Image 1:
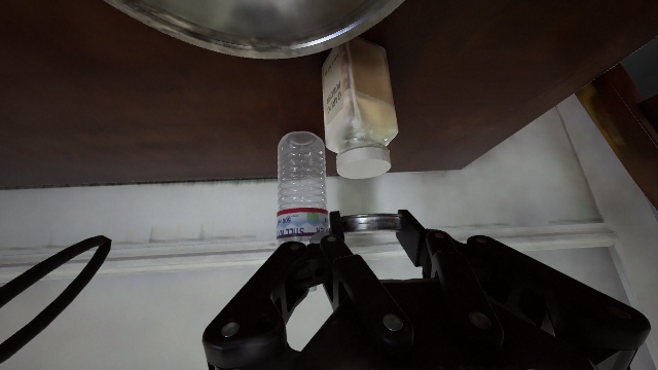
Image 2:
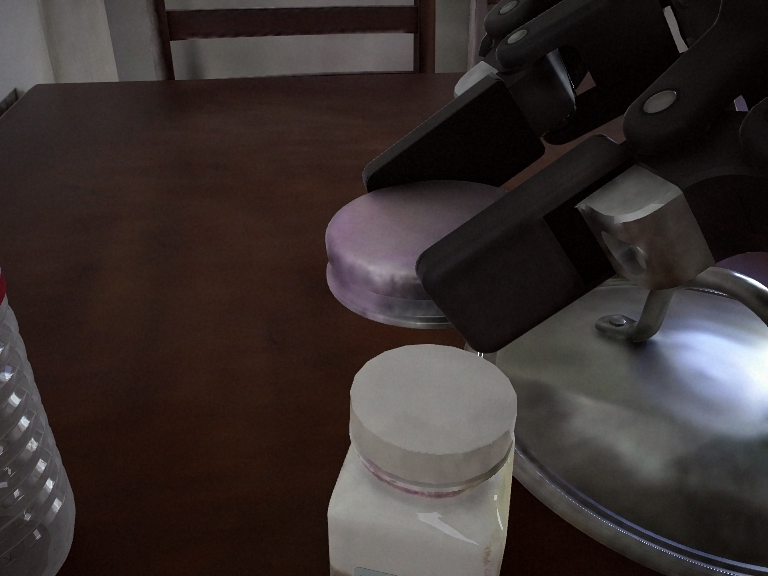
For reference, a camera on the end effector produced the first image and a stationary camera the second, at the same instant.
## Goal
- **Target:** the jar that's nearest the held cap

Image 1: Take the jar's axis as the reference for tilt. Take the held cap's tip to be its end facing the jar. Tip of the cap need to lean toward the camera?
No
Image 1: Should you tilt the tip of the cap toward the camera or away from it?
away
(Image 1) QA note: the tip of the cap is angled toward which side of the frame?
Right
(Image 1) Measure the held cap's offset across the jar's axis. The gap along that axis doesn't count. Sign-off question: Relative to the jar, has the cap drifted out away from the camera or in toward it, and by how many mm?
Out away from the camera, 2.0 mm
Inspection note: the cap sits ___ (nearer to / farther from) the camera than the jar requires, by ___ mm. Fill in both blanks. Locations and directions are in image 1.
Farther from, 2.0 mm
